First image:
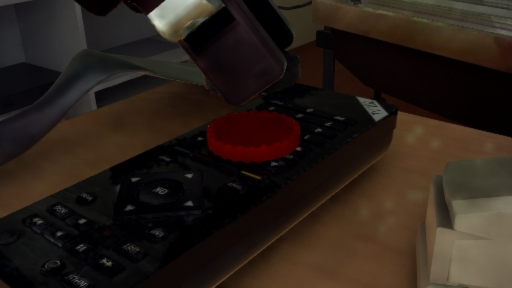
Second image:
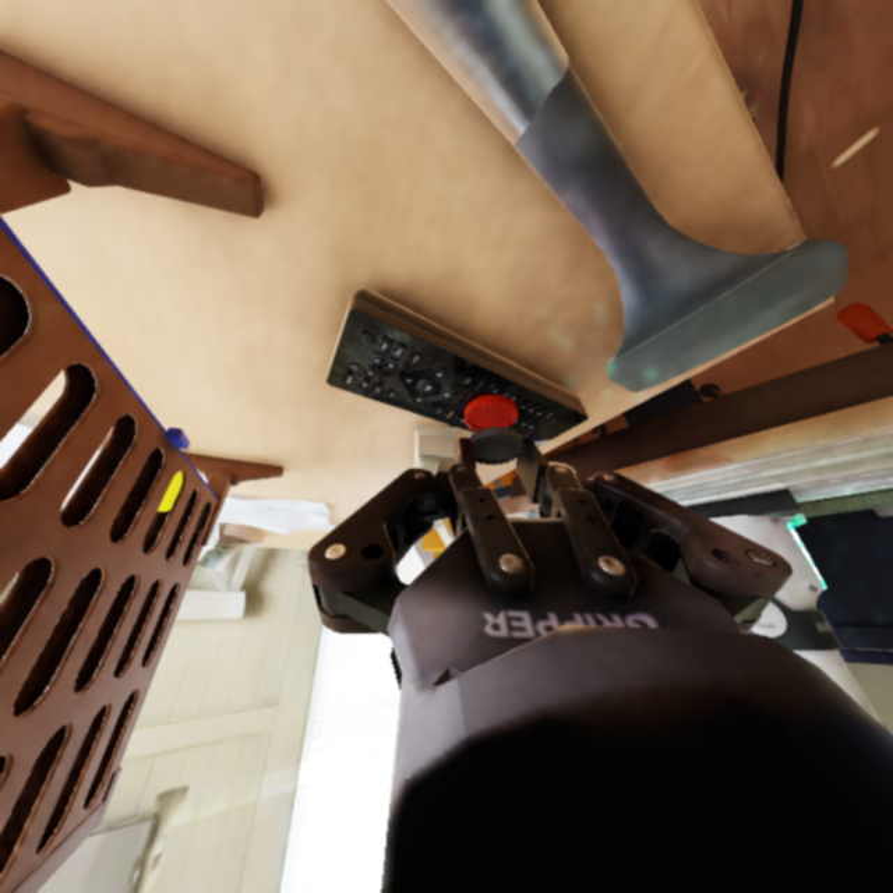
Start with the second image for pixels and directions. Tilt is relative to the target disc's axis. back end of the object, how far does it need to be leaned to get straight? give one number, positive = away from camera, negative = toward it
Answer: +4.2°
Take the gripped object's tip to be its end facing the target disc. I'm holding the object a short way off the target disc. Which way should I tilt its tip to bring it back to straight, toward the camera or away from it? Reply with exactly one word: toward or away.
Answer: toward
